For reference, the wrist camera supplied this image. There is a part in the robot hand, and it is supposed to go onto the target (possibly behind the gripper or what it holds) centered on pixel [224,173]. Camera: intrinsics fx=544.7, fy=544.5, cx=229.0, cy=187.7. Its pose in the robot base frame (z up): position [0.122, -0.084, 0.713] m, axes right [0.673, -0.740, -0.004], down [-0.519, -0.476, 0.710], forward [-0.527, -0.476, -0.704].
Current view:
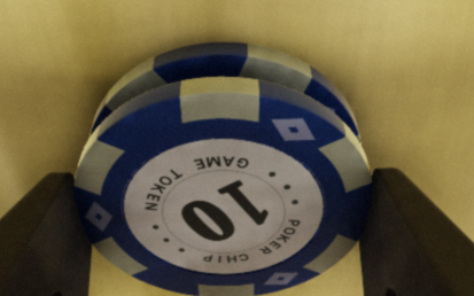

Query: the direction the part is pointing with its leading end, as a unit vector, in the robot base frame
[-0.01, 0.00, -1.00]

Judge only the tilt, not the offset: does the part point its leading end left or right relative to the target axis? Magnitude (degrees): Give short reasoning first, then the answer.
Leading end at (223, 197)
10 mm back along its center line: (223, 254)
If it were straight, that would be at (222, 254)
The difference has a component of 0.4 px right
At about 7.88 px/mm, that's 0.4 / 7.88 = 0.1 mm
Its rear end leans asin(0.1 / 10) = 1° that way, so its leading end points left
Answer: 1° left

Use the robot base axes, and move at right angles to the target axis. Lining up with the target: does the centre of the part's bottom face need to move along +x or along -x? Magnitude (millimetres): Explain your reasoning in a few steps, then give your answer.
Move right ≈ 0.1 mm, along [0.66, -0.75, 0.00]
Move to the far side ≈ 0.7 mm, along [-0.75, -0.66, 0.00]
x: 0.1 × 0.66 + 0.7 × -0.75 = -0.5 mm
Answer: 0.5 mm -x

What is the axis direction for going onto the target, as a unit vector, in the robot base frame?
[0.00, 0.00, -1.00]

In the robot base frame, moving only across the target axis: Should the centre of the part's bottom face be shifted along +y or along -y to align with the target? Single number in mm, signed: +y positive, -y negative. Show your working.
Move right ≈ 0.1 mm, along [0.66, -0.75, 0.00]
Move to the far side ≈ 0.7 mm, along [-0.75, -0.66, 0.00]
y: 0.1 × -0.75 + 0.7 × -0.66 = -0.5 mm
Answer: -0.5

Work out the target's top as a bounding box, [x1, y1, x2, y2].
[87, 56, 362, 256]

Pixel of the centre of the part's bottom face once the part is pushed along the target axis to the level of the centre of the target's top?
(224, 170)
